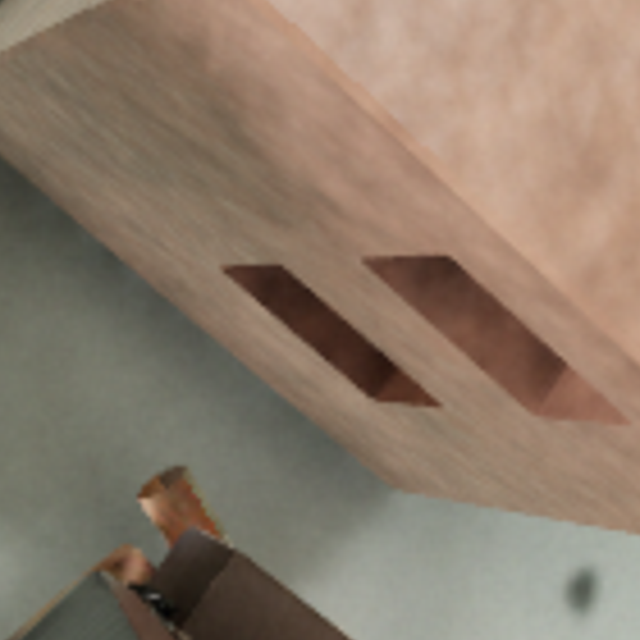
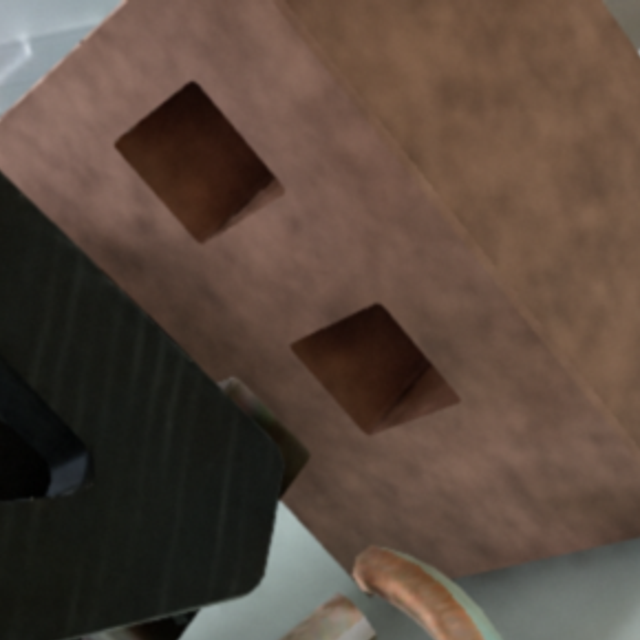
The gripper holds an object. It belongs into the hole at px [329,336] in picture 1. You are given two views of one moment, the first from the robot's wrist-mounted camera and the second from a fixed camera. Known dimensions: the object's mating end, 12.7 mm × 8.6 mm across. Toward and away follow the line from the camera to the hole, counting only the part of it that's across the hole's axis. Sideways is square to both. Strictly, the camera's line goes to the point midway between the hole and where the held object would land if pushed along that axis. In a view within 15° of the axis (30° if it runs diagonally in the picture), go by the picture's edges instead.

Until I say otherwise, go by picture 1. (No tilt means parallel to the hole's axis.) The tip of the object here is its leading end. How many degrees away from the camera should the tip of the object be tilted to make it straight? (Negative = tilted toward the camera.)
4°

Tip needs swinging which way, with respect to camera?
Away from the camera.

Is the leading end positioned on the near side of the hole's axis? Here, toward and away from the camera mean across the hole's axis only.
Yes

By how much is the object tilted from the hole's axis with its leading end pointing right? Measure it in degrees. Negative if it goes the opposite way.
2

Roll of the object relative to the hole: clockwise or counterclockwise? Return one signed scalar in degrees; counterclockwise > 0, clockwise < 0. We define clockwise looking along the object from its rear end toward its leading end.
-3

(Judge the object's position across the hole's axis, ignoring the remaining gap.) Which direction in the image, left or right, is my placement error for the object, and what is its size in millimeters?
Right, 7.0 mm

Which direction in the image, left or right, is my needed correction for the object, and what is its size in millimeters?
Left, 7.0 mm
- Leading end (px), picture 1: [281, 587]
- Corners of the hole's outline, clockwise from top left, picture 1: [217, 266], [280, 263], [446, 408], [373, 401]
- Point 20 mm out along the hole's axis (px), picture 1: [155, 576]
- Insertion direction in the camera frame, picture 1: [0.56, -0.77, 0.30]
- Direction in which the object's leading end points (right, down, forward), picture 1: [0.59, -0.77, 0.23]
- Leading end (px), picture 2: [237, 426]
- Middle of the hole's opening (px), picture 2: [372, 372]
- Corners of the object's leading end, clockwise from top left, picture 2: [160, 402], [239, 372], [317, 452], [235, 475]
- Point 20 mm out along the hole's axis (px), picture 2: [233, 527]
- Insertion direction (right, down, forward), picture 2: [0.47, -0.66, 0.58]
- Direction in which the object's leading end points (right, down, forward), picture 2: [0.43, -0.72, 0.55]
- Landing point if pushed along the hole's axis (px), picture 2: [355, 301]
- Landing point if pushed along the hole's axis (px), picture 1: [424, 384]

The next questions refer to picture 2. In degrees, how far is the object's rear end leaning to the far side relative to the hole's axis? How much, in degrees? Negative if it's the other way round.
1

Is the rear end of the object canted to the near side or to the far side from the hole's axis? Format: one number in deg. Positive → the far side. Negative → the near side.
1
